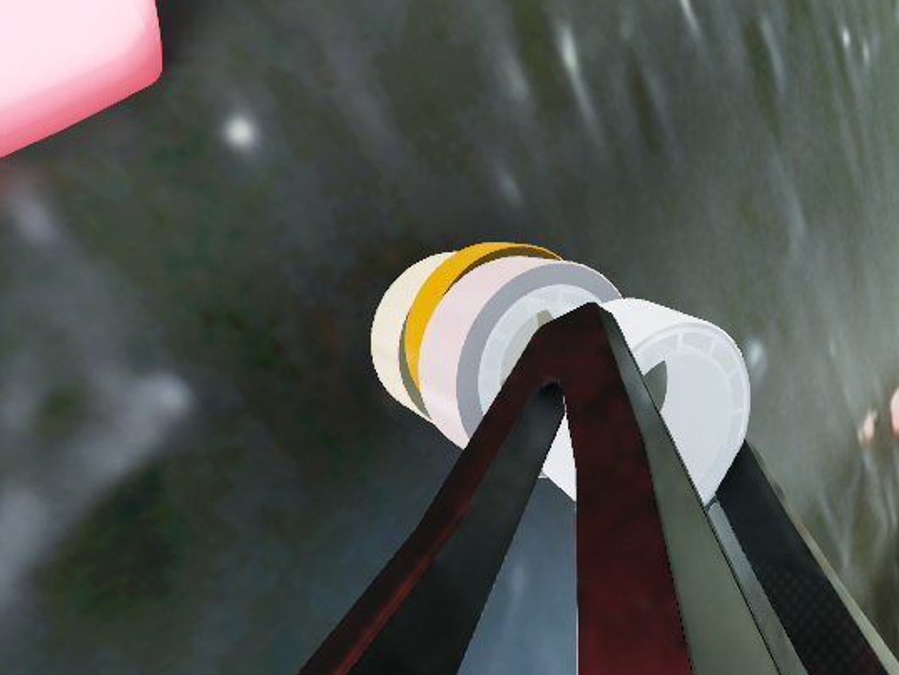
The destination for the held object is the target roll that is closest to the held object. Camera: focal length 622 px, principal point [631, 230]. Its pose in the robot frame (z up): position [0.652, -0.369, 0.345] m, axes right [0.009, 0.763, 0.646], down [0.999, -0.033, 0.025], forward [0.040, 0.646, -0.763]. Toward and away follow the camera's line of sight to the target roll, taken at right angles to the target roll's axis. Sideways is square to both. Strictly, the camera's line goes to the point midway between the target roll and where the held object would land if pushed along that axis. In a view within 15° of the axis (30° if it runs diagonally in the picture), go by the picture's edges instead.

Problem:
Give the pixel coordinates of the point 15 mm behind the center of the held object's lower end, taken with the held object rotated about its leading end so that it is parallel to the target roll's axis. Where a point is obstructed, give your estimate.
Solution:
[671, 415]
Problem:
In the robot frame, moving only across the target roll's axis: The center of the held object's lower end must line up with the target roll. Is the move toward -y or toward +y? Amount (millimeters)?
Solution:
-y, 2.4 mm
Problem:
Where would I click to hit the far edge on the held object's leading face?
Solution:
[679, 417]
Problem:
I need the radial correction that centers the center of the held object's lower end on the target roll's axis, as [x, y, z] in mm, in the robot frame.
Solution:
[-2.1, -2.4, 0.0]
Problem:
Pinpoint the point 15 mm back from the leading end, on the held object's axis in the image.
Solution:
[666, 424]
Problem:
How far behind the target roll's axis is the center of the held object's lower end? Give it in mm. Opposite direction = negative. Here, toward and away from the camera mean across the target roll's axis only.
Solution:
3.1
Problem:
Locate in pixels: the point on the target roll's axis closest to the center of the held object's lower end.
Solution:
[605, 386]
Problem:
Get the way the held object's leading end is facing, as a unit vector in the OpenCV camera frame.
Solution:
[-0.60, -0.12, 0.79]
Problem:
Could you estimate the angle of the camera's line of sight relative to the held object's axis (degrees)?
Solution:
41°
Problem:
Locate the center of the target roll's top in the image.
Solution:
[556, 368]
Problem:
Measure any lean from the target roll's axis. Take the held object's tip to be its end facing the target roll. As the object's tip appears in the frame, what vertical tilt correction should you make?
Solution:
Tip tilted down
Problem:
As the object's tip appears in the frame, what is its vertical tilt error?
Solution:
Tip tilted up
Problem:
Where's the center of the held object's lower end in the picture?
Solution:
[615, 395]
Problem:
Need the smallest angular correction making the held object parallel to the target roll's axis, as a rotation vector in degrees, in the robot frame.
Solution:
[-4, -5, 0]
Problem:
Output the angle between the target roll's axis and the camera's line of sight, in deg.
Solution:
36°
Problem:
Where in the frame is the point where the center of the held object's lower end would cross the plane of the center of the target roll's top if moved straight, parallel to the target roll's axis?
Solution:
[565, 377]
